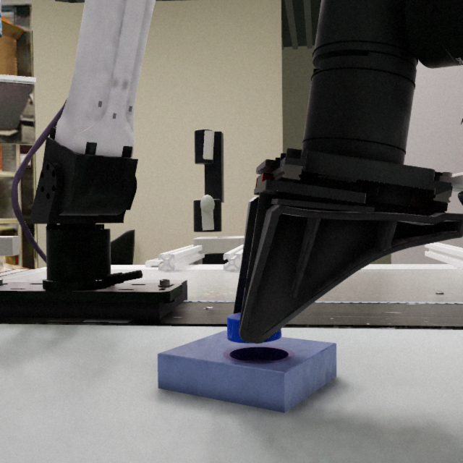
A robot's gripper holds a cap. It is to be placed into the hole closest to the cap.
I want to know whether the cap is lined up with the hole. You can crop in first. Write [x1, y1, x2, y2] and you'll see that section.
[190, 290, 330, 430]
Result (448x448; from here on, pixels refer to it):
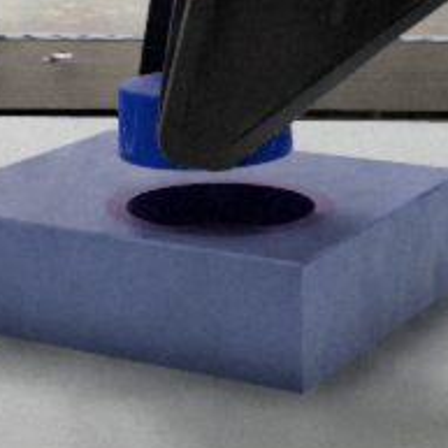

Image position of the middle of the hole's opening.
[220, 205]

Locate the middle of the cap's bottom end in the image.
[206, 151]

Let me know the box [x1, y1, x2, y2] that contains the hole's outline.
[125, 182, 315, 230]

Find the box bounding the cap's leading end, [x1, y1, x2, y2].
[118, 132, 293, 171]

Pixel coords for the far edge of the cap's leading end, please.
[206, 133]

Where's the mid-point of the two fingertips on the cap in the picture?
[228, 143]

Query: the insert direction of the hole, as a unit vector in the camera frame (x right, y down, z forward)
[0.01, 1.00, 0.03]

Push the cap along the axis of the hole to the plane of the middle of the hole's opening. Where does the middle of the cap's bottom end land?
[206, 205]

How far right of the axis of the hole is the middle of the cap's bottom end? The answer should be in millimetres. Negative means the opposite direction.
-2.4

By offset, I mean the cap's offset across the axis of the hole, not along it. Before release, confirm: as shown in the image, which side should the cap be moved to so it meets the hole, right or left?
Right

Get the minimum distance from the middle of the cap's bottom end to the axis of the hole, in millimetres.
2.4 mm
